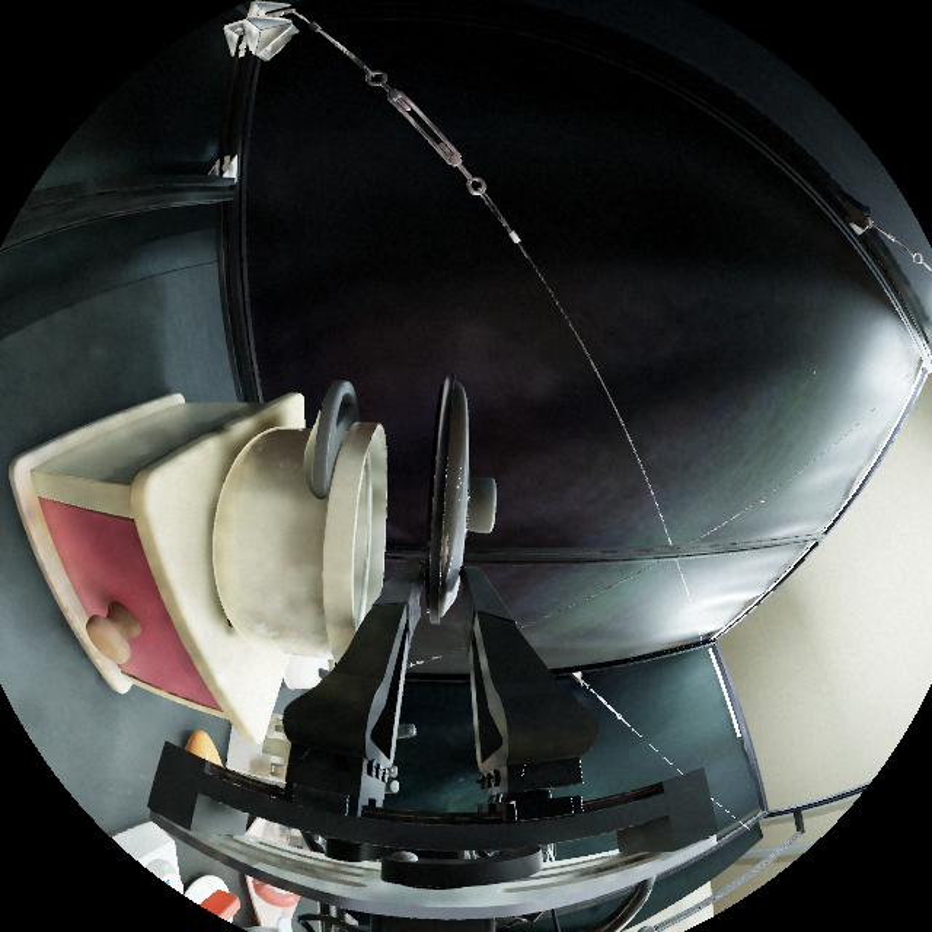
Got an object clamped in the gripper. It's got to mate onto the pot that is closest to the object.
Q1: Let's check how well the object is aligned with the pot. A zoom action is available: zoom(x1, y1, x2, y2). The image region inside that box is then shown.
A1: zoom(150, 150, 710, 710)
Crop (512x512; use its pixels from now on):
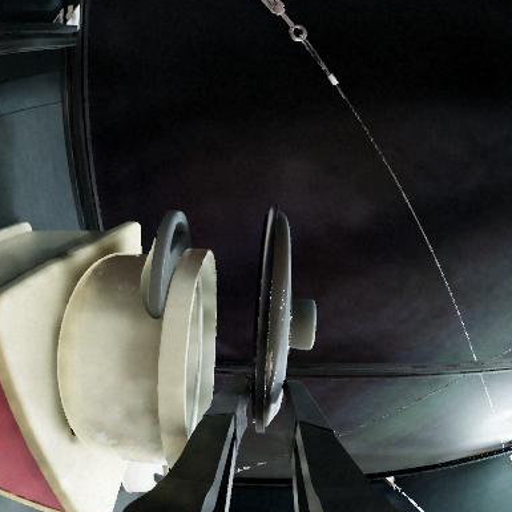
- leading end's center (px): (260, 318)
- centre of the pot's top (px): (205, 363)
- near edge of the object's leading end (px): (255, 306)
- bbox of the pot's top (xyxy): [185, 248, 216, 477]
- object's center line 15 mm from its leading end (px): (288, 319)
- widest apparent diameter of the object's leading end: 209 px
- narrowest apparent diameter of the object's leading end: 10 px
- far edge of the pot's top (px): (215, 357)
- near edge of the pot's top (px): (185, 375)
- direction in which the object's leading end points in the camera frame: [-1.00, -0.06, -0.04]
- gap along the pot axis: 27.6 mm
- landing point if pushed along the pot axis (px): (209, 314)
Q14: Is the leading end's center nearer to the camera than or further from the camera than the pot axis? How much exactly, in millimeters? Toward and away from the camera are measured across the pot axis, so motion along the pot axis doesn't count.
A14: Can't tell exactly from this view: probably between 2.0 mm further and 23.0 mm further. I'd look again from closer, or from another side.
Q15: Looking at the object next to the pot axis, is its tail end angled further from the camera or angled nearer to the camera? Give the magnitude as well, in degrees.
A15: 5.1° nearer
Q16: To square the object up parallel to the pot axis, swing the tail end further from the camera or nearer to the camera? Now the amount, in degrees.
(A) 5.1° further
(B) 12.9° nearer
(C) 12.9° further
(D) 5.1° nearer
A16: A
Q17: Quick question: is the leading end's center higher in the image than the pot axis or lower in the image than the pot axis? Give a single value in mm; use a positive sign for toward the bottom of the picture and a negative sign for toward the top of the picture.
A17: -25.7
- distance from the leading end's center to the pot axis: 26.6 mm
